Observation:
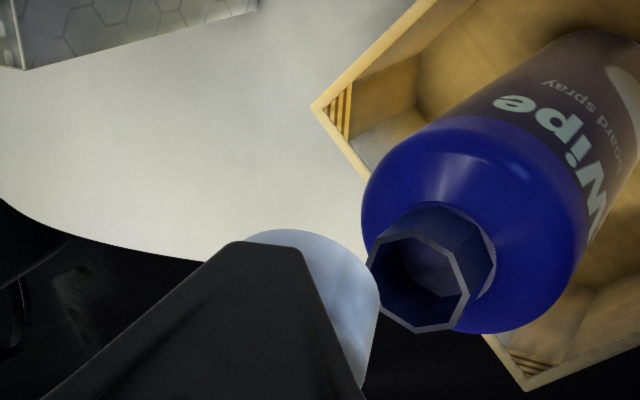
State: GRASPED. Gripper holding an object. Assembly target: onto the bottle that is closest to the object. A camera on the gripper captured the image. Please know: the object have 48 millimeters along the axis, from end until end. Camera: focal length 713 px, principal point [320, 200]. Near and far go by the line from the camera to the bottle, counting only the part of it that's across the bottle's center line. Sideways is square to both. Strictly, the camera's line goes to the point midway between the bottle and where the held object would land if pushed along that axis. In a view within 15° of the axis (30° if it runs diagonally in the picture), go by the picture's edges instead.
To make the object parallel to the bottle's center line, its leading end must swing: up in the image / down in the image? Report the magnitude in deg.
22° down
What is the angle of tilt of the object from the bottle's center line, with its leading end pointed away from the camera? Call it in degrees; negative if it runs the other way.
+3
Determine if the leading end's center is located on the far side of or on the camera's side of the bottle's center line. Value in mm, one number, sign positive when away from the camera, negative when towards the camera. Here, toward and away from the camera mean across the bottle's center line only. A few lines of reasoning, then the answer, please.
Leading end at [300, 291], bottle at [413, 283]
Gap along the axis ≈ 24.1 mm
Pushed straight on, it lands at [364, 238]
Its miss has a component of 6.1 px away from the camera
Scale that way ≈ 3.86 px/mm
Offset = 6.1 / 3.86 = 1.6 mm
Answer: +1.6
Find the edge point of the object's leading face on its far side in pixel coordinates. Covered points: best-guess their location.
[261, 332]
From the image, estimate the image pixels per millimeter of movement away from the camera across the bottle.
3.9
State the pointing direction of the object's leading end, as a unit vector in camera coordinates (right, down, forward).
[0.21, -0.57, 0.80]
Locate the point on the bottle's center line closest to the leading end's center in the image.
[356, 343]
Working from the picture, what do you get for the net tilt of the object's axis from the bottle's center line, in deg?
22
